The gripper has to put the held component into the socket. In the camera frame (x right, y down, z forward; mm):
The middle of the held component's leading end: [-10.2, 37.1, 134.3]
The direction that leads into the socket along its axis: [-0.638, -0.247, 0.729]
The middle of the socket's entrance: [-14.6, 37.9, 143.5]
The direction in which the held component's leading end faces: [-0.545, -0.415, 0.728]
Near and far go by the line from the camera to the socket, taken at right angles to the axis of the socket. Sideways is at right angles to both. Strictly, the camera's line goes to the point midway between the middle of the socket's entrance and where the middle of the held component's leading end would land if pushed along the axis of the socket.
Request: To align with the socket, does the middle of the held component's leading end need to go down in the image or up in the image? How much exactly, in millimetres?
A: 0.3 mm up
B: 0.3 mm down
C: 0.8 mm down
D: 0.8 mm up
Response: C
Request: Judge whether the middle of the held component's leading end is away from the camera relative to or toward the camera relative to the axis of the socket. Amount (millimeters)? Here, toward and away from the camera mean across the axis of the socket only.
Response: toward, 4.1 mm
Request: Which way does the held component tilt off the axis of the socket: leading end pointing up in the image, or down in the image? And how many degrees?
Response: up, 10.6°
